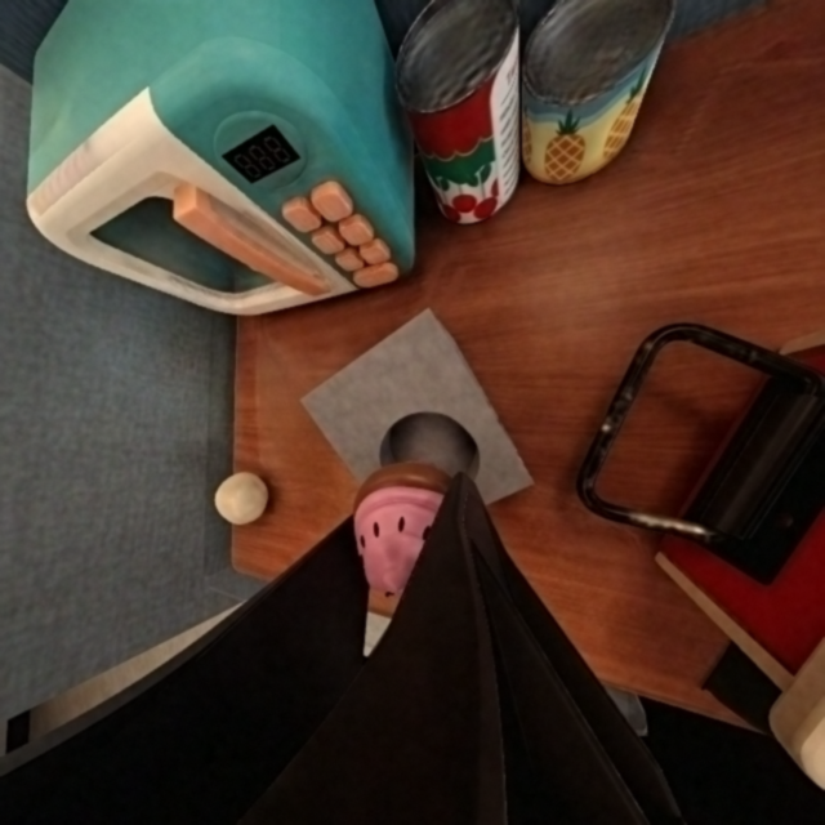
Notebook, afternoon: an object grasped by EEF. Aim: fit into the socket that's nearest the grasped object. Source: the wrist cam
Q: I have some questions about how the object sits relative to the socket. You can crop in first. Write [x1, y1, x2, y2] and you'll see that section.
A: [270, 320, 580, 630]
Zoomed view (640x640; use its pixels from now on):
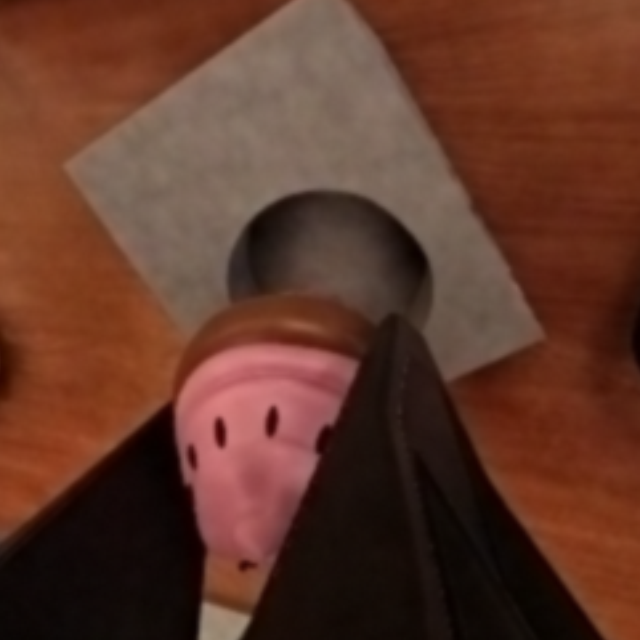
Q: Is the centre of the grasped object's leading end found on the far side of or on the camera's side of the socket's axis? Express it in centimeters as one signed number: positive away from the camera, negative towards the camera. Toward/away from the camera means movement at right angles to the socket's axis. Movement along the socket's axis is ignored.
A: +0.6
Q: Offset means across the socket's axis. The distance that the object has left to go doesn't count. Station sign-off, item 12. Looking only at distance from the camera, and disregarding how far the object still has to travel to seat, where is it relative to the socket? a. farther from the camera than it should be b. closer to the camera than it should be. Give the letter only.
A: a
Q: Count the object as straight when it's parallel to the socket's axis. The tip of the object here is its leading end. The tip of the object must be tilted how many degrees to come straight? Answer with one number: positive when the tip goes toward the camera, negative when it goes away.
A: -9°
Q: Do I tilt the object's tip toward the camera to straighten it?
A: No.
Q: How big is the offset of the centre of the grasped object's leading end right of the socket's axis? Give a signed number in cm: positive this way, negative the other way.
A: 0.0
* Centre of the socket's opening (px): (327, 290)
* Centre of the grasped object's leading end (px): (315, 335)
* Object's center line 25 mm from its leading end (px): (297, 415)
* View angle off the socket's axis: 25 deg
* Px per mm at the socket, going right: 3.8
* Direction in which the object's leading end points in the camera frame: [0.18, -0.39, 0.90]
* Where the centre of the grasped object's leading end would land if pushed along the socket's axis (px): (322, 309)
